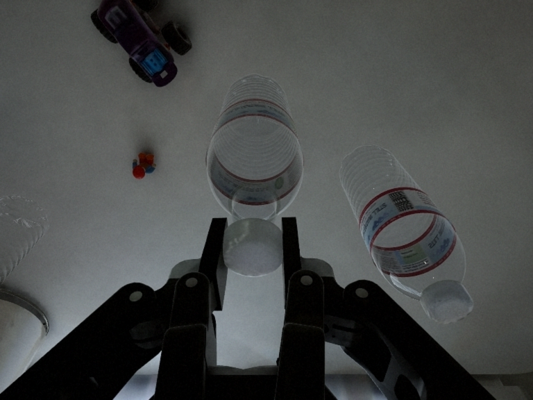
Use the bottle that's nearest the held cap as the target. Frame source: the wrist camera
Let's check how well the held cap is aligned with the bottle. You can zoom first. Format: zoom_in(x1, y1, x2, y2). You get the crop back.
zoom_in(210, 170, 310, 270)
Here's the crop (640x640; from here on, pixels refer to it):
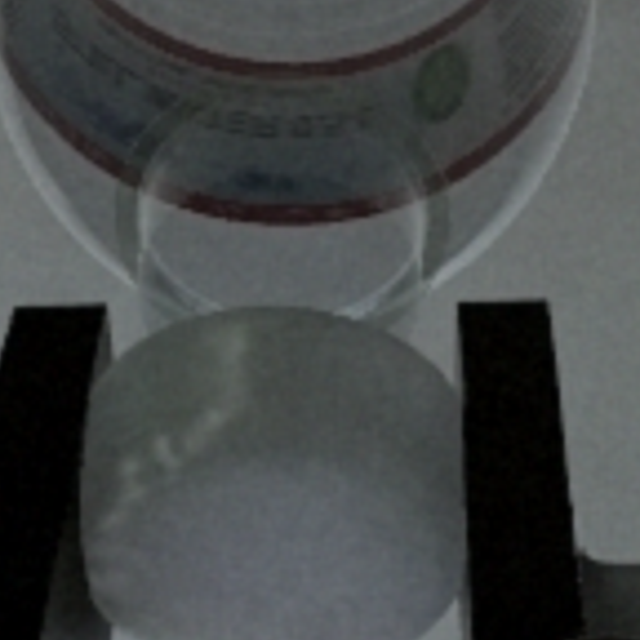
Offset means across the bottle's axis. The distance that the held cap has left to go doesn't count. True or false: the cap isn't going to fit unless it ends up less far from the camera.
True
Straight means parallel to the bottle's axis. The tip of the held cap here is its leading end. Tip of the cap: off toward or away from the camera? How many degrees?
Toward, 7°
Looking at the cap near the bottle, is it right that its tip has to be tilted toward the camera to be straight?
No
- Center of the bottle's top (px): [279, 293]
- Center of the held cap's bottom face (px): [276, 444]
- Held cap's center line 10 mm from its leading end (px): [271, 550]
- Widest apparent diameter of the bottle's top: 286 px
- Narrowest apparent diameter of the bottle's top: 233 px
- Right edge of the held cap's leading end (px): [471, 452]
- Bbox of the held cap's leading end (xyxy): [79, 300, 470, 572]
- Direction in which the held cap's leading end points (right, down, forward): [0.00, -0.64, 0.77]
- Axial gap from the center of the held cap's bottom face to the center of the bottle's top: 15.4 mm
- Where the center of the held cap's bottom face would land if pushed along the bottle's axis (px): [280, 320]
